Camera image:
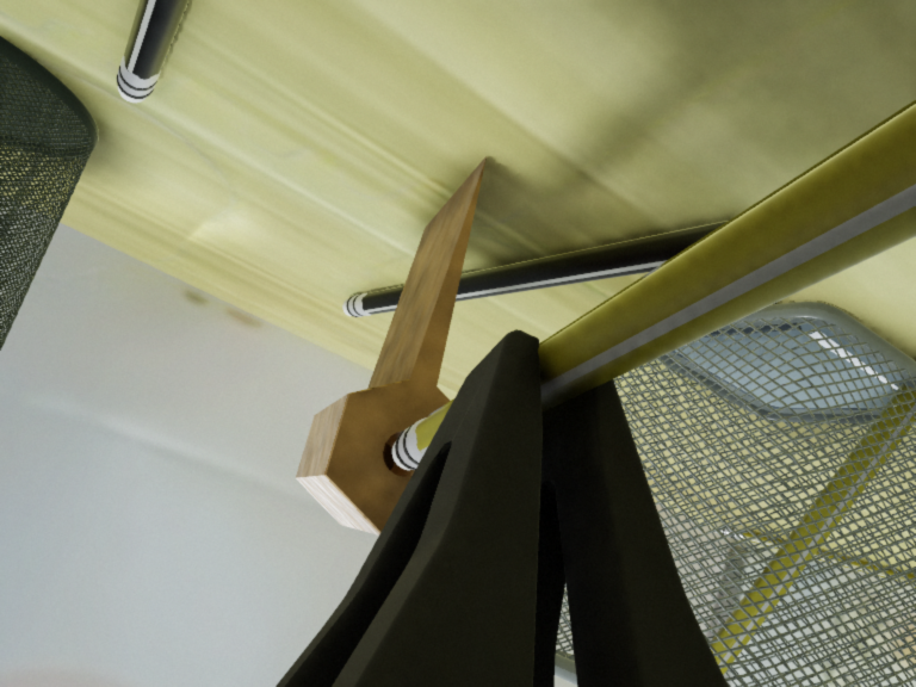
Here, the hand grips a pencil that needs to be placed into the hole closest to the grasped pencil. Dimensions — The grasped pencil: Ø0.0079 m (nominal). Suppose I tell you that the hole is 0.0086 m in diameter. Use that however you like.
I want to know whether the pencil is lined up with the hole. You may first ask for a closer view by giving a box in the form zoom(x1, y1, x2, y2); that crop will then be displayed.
zoom(350, 400, 470, 520)
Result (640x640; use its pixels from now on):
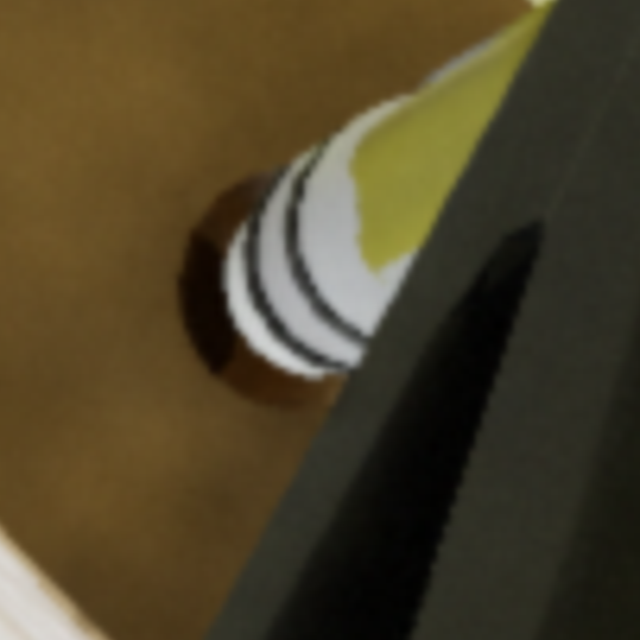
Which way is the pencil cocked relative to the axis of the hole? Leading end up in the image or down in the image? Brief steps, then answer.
Leading end at [312, 283]
10 mm back along its center line: [396, 237]
If it were straight, that would be at [381, 272]
The difference has a component of 35.3 px up in the image
At about 30.52 px/mm, that's 35.3 / 30.52 = 1.2 mm
Its back end leans asin(1.2 / 10) = 7° that way, so its leading end points down in the image
Answer: down
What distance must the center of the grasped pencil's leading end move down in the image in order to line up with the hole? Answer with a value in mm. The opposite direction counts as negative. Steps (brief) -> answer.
Leading end at [312, 283], hole at [298, 287]
Gap along the axis ≈ 2.1 mm
Pushed straight in, it lands at [299, 285]
Its miss has a component of 2.0 px up in the image
Scale that way ≈ 28.43 px/mm
Offset = 2.0 / 28.43 = 0.1 mm
Answer: 0.1
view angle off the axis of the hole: 13°
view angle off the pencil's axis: 18°
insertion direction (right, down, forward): [-0.28, 0.16, 0.95]
